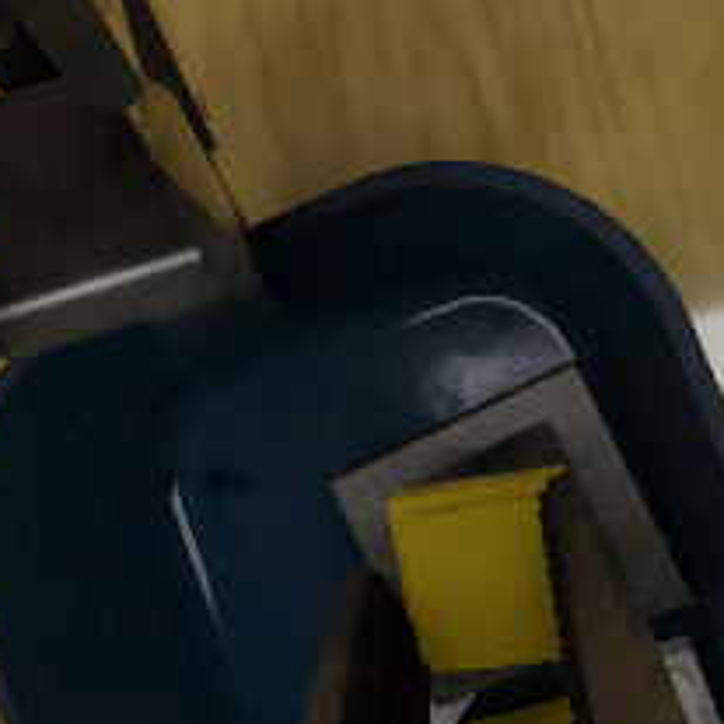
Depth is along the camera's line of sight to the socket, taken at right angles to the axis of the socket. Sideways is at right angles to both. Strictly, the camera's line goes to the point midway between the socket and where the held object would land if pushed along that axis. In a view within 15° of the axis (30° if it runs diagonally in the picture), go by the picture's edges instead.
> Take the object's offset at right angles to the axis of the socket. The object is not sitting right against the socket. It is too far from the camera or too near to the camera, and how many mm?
Too near to the camera, by 1.7 mm.
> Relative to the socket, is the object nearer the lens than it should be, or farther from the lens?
Nearer
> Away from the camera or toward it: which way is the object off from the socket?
toward
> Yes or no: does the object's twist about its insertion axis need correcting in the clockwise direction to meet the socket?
No
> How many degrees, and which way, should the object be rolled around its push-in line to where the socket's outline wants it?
16° counterclockwise.
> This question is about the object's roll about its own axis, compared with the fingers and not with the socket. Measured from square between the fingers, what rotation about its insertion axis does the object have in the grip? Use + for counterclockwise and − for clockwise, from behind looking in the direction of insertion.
-17°
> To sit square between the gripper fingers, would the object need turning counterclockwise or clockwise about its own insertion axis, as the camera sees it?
Counterclockwise
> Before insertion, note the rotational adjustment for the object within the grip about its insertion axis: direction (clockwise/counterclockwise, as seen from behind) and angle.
Counterclockwise, 17°
